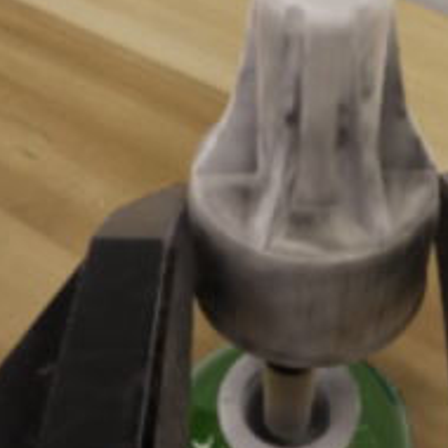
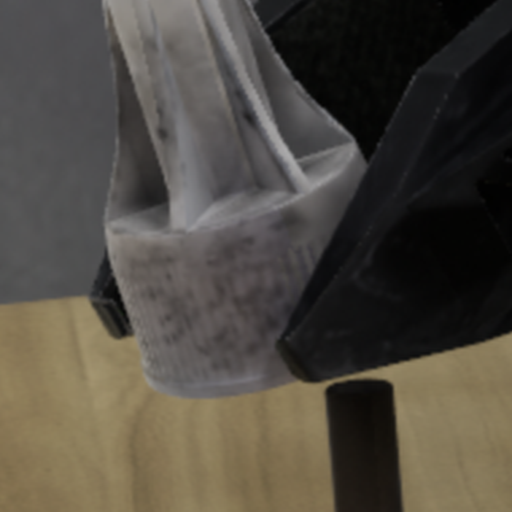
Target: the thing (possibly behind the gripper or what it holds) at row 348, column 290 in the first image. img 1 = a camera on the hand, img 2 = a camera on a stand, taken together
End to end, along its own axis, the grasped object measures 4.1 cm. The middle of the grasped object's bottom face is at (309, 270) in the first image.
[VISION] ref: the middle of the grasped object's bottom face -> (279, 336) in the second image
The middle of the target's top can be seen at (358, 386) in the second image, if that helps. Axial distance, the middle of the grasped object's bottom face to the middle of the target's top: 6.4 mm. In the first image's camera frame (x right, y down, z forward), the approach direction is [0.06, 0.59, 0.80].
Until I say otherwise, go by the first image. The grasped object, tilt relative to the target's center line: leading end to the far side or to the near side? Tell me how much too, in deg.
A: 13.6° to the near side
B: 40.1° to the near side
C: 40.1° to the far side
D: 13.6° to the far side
A
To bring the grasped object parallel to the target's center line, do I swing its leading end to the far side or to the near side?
far side
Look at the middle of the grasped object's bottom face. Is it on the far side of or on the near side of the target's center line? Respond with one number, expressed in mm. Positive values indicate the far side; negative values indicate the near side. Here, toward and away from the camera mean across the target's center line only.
+7.7
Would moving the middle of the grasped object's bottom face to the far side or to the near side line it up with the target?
near side
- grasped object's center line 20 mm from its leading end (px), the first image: (316, 147)
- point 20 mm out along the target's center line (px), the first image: (294, 280)
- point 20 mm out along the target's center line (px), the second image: (341, 191)
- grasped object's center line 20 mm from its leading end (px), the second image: (220, 154)
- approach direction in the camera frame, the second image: [0.11, 0.97, 0.21]
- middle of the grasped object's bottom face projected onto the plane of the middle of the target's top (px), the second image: (284, 398)
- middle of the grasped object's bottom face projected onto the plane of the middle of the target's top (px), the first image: (307, 292)
